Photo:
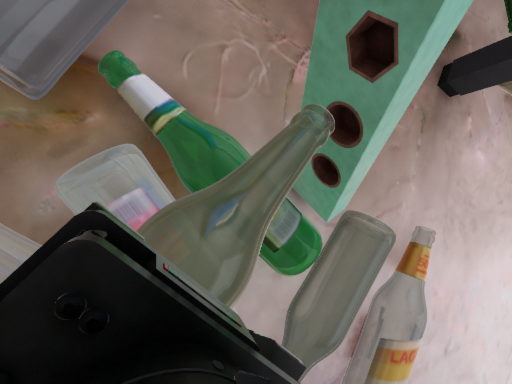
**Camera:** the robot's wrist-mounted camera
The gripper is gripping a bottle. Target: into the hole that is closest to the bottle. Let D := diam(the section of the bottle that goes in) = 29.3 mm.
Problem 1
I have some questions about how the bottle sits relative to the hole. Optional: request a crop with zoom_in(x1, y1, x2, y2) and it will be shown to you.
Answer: zoom_in(140, 0, 370, 230)
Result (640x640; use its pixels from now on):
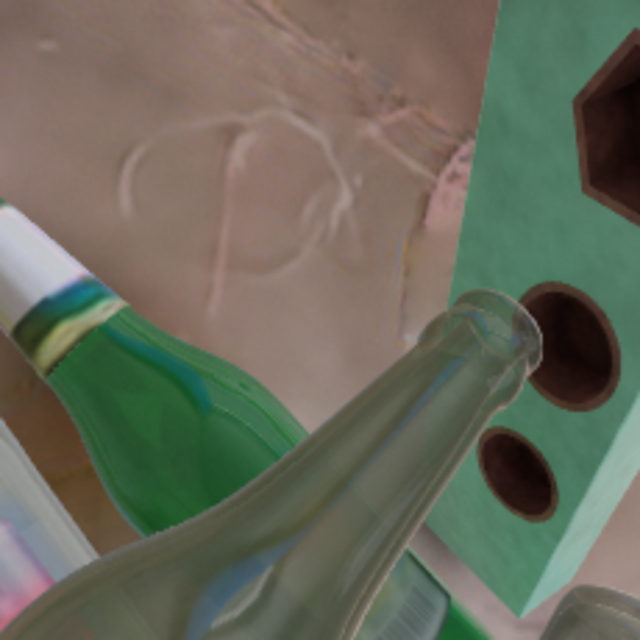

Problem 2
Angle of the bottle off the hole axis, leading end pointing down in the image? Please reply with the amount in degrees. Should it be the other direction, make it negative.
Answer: -16

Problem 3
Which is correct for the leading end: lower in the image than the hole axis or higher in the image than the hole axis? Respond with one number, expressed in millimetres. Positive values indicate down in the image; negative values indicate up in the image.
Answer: -13.1

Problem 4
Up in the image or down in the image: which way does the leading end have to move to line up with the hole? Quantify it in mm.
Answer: down, 13.1 mm

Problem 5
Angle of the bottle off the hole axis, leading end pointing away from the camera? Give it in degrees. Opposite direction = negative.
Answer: -4

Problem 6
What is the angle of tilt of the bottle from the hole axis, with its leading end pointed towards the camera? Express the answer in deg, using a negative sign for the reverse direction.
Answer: 4

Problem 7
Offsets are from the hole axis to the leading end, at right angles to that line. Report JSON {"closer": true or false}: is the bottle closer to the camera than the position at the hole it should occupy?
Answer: {"closer": true}

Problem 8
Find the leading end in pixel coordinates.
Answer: (501, 327)

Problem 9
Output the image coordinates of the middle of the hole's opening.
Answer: (562, 349)

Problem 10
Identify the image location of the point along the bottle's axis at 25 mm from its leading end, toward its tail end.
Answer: (442, 394)

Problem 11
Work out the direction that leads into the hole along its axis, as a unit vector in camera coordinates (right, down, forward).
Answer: [0.81, -0.50, 0.31]

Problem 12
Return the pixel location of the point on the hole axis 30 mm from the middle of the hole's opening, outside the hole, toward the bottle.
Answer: (482, 397)

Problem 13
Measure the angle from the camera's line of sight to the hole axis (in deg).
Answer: 48°

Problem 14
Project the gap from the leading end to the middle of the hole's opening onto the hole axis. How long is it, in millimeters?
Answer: 19.1 mm

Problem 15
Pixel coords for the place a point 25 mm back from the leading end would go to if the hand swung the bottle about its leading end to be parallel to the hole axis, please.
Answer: (428, 369)
